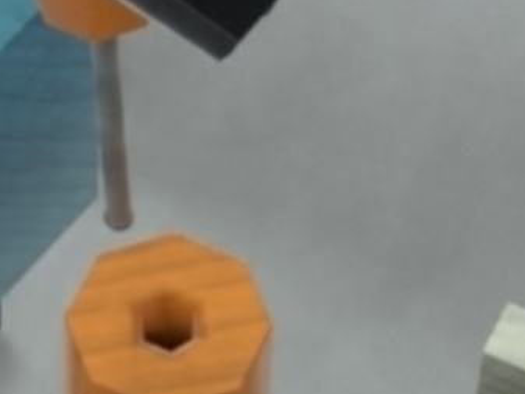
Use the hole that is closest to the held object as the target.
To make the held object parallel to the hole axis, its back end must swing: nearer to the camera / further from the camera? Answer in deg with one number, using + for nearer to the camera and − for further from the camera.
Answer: 0.8
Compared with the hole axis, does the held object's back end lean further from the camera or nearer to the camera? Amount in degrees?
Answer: further, 0.8 degrees
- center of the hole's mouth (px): (168, 320)
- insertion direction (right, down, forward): [-0.03, 0.48, 0.88]
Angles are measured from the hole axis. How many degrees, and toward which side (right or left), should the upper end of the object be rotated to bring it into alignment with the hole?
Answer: 3.1° to the right
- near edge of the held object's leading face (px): (119, 238)
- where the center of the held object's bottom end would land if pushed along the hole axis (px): (118, 262)
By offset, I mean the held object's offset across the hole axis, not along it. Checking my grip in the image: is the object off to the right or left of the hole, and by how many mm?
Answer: Left, 5.8 mm
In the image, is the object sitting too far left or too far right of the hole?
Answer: Left
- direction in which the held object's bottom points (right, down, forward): [0.02, 0.49, 0.87]
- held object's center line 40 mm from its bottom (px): (103, 29)
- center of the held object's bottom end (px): (119, 224)
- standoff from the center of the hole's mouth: 0.84 cm
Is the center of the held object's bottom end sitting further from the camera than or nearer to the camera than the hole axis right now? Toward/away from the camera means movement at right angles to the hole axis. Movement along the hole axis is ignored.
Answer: further
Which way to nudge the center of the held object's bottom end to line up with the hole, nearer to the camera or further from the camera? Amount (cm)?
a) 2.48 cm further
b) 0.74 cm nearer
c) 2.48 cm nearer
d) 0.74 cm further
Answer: b
